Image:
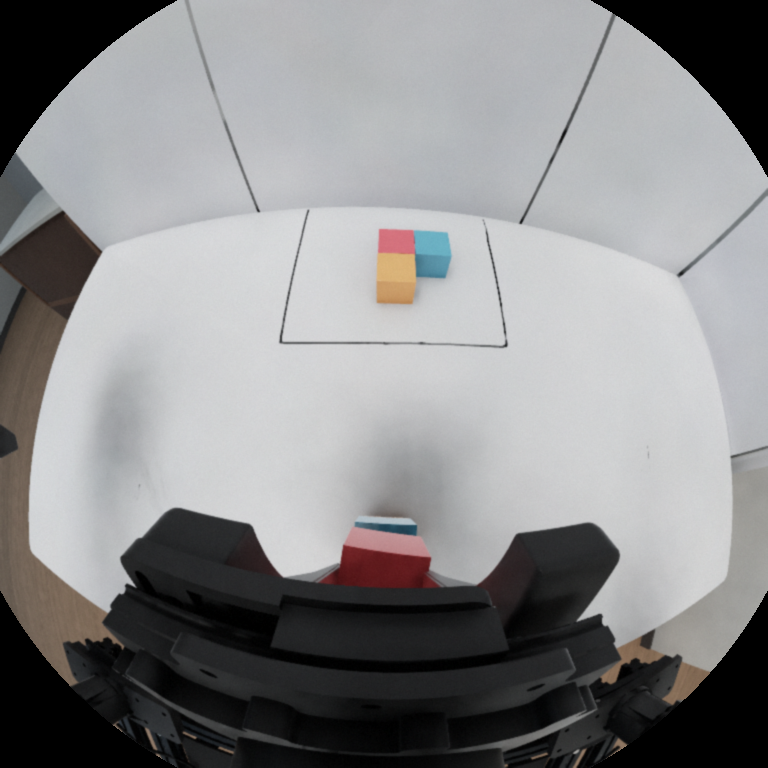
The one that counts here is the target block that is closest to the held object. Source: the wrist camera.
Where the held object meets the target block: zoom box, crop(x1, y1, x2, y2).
crop(300, 500, 430, 630)
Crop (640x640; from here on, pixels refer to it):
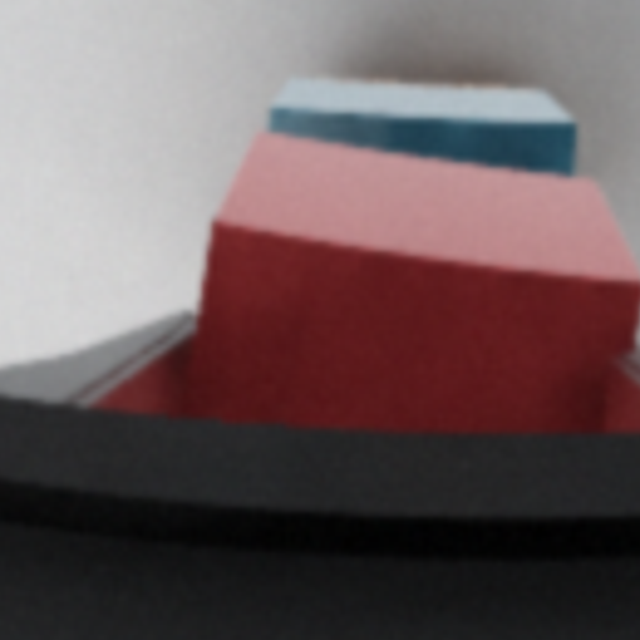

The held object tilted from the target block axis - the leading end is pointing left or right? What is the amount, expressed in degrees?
Right, 1°

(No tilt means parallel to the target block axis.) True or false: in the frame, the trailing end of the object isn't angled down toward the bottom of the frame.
False

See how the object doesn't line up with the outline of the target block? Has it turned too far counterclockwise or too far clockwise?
clockwise

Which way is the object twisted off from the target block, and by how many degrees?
Clockwise, 6°

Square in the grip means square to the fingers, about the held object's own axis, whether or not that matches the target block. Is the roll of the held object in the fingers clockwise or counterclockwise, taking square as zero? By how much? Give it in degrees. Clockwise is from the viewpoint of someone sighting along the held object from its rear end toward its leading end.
Clockwise, 7°

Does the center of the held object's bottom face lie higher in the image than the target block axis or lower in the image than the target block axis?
Lower

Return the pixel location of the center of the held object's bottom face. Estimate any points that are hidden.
(399, 312)

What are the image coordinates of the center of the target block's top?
(414, 263)

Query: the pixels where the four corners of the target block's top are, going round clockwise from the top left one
(267, 105), (578, 121), (560, 407), (250, 392)

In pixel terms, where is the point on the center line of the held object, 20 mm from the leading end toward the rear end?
(397, 372)

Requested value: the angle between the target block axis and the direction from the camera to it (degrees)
13°

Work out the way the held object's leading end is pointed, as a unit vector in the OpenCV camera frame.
[0.00, 0.25, 0.97]

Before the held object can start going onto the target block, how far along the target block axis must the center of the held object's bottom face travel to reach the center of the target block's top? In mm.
Hard to tell from nearly end-on: about 13 to 34 mm. A look from the side would help.

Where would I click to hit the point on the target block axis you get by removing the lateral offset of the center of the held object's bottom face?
(417, 296)

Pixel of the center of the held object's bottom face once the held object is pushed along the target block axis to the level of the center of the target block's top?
(398, 277)
